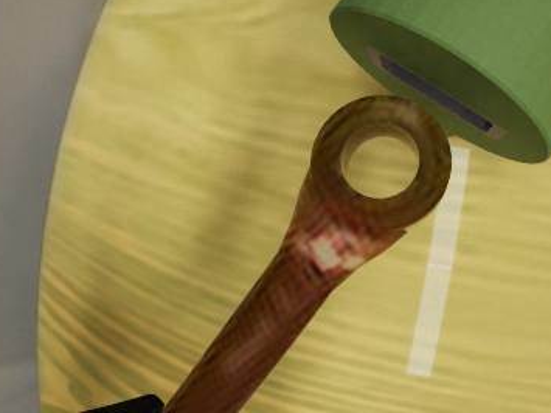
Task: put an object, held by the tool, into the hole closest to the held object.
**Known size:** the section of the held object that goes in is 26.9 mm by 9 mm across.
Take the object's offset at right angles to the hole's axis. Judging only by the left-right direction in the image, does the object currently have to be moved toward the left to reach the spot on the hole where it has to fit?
No

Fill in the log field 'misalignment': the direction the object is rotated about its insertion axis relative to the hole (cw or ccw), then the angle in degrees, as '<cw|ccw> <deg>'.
ccw 4

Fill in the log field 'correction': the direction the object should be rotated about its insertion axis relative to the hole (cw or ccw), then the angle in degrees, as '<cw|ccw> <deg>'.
cw 4

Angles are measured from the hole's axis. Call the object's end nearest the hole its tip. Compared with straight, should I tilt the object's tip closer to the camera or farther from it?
Closer to the camera.

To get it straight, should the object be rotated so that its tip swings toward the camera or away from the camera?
Toward the camera

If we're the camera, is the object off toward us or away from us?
toward us

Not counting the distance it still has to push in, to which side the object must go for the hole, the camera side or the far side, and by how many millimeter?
To the far side, 3.7 mm.

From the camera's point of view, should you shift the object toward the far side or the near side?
The far side
